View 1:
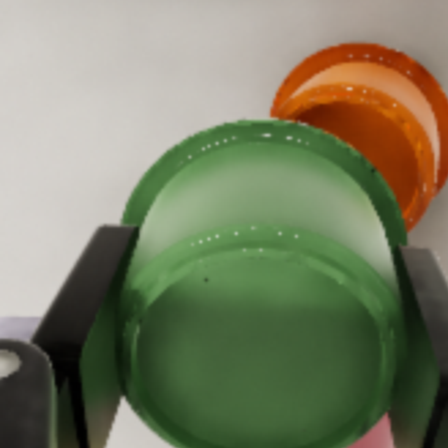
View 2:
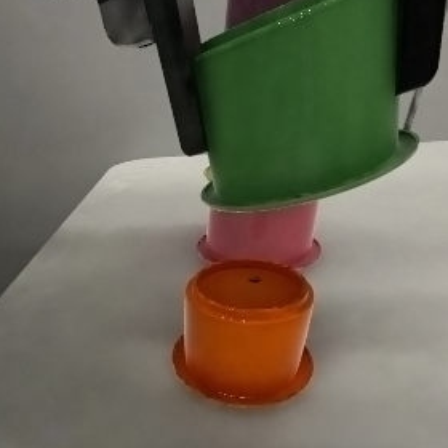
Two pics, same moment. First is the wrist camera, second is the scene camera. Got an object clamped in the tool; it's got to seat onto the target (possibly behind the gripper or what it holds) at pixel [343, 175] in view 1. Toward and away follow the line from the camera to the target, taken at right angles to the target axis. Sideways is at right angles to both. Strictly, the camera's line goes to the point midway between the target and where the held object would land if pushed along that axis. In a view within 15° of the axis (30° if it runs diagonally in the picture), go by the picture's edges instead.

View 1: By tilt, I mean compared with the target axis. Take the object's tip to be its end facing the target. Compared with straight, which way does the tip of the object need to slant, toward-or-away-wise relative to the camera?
Toward the camera
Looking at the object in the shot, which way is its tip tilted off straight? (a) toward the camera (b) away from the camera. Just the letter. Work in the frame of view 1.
b
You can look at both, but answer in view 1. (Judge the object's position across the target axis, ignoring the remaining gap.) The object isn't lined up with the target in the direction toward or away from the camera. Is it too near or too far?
Too far
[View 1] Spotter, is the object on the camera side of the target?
No
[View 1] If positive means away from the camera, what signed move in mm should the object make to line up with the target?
-10.4 mm
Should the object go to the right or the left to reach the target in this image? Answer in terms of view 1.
The right
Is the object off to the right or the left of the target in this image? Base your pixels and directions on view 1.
The left
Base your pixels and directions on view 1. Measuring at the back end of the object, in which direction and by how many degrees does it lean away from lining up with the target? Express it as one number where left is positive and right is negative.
-13°
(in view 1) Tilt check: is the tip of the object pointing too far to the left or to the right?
left
